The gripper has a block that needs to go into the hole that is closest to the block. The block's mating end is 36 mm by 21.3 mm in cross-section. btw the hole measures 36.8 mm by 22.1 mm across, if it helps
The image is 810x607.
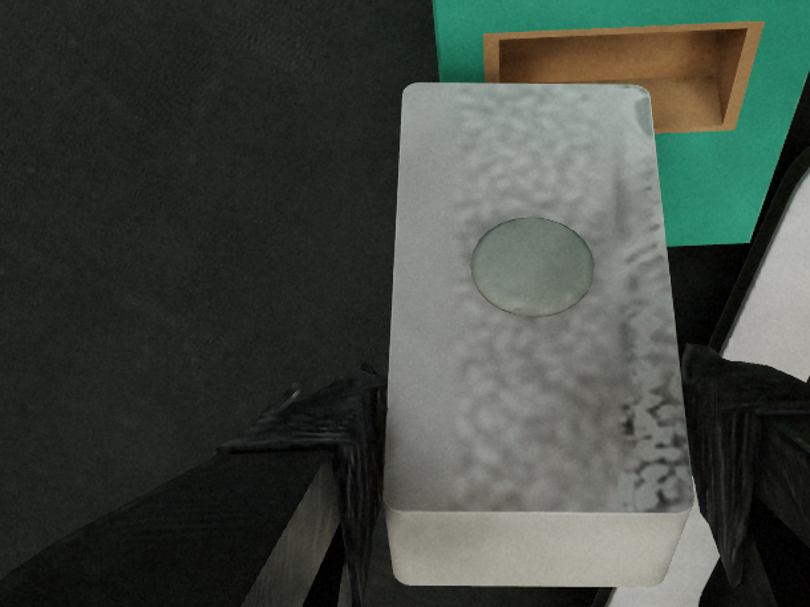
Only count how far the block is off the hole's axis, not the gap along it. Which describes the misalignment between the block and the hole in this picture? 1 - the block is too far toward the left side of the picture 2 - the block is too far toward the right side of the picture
1
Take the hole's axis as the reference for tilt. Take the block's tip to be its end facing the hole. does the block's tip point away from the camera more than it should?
yes
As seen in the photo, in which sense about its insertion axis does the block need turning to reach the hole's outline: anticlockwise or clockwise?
anticlockwise
